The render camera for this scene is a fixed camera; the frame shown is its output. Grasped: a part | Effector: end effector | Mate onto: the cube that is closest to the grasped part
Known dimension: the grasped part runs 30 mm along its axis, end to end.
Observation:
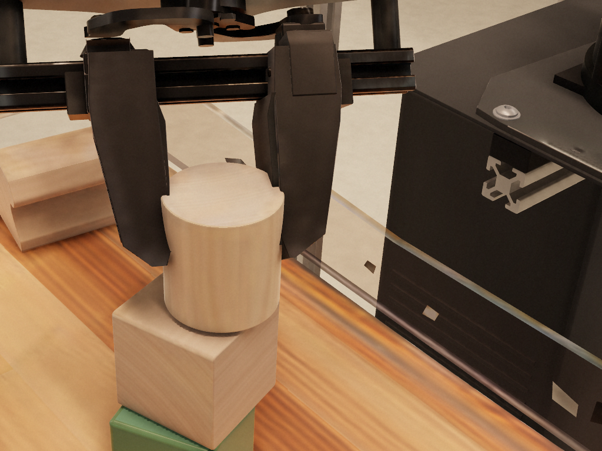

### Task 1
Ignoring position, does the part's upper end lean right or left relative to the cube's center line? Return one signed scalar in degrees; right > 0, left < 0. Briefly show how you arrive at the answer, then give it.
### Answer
Leading end at (222, 296)
20 mm back along its center line: (222, 228)
If it were straight, that would be at (223, 228)
The difference has a component of 0.6 px left
At about 4.32 px/mm, that's 0.6 / 4.32 = 0.1 mm
Its upper end leans asin(0.1 / 20) = 0° that way
Answer: 0
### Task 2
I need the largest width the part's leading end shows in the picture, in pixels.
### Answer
115 px
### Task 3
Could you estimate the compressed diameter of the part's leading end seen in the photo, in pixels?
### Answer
71 px
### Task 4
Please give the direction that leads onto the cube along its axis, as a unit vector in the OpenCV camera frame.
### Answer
[-0.06, 0.84, 0.55]
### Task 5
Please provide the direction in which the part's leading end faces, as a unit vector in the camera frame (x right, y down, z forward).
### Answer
[-0.05, 0.83, 0.55]
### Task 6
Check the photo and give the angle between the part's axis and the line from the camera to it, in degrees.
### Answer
52 deg
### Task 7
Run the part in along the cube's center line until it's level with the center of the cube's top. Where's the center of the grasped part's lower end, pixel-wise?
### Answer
(222, 300)
